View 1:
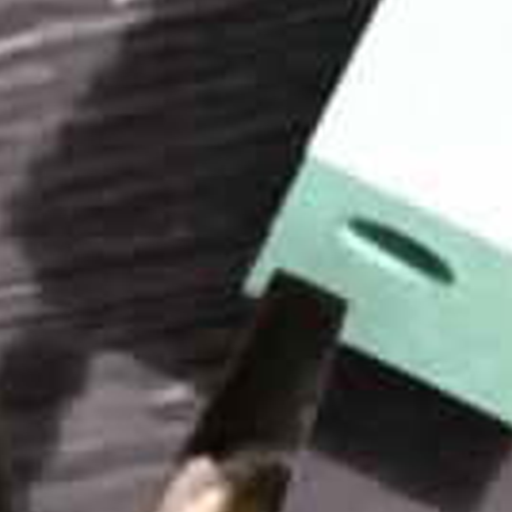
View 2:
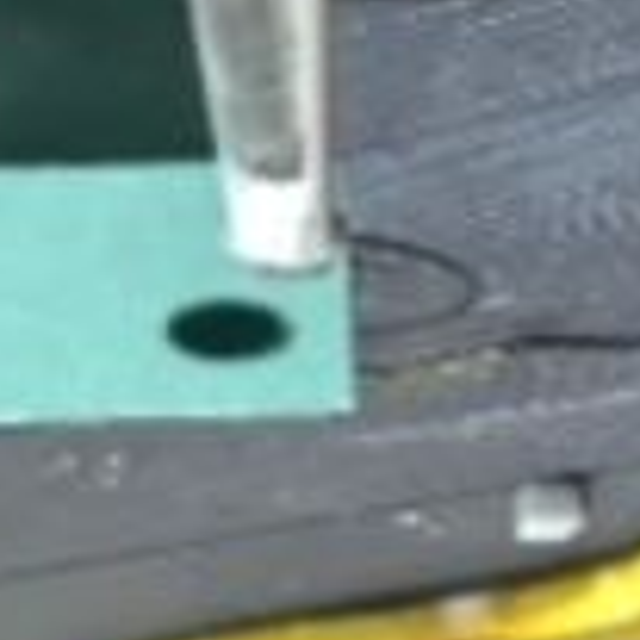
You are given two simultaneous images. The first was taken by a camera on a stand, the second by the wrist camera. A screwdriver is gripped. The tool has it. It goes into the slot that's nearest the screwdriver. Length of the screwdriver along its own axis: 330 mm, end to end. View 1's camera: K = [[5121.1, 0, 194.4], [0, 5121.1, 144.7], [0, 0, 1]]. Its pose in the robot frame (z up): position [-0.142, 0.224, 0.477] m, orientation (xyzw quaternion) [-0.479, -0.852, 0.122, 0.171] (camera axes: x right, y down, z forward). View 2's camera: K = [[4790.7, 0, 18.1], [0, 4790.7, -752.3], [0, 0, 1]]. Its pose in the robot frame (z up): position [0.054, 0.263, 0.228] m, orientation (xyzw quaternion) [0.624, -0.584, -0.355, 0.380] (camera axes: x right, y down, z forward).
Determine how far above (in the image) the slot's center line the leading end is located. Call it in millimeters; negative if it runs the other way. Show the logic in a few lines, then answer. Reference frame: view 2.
Leading end at [288, 272], slot at [230, 330]
Gap along the axis ≈ 3.0 mm
Pushed straight in, it lands at [286, 273]
Its miss has a component of 57.7 px up in the image
Scale that way ≈ 13.8 px/mm
Offset = 57.7 / 13.8 = 4.2 mm
Answer: 4.2

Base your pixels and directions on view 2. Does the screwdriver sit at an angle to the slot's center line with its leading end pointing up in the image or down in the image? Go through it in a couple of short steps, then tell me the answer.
Leading end at [288, 272]
50 mm back along its center line: [279, 185]
If it were straight, that would be at [327, 268]
The difference has a component of 82.5 px up in the image
At about 16.03 px/mm, that's 82.5 / 16.03 = 5.1 mm
Its rear end leans asin(5.1 / 50) = 6° that way, so its leading end points down in the image
Answer: down

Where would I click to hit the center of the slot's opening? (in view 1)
[394, 251]

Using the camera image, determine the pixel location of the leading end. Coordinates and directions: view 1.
[312, 285]

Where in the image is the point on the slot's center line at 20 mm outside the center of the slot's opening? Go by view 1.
[300, 450]

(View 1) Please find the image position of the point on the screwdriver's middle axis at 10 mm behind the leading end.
[268, 393]

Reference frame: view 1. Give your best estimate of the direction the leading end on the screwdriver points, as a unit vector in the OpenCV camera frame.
[0.33, -0.77, 0.55]

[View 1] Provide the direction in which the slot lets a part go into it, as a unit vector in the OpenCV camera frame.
[0.36, -0.69, 0.63]

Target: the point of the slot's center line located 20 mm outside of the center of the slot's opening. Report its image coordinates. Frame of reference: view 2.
[240, 332]

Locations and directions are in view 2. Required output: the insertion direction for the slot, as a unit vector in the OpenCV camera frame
[0.01, 0.21, 0.98]

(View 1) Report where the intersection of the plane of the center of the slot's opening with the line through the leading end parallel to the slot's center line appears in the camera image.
[326, 257]

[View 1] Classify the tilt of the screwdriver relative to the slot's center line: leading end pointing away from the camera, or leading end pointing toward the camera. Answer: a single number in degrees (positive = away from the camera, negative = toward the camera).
-6
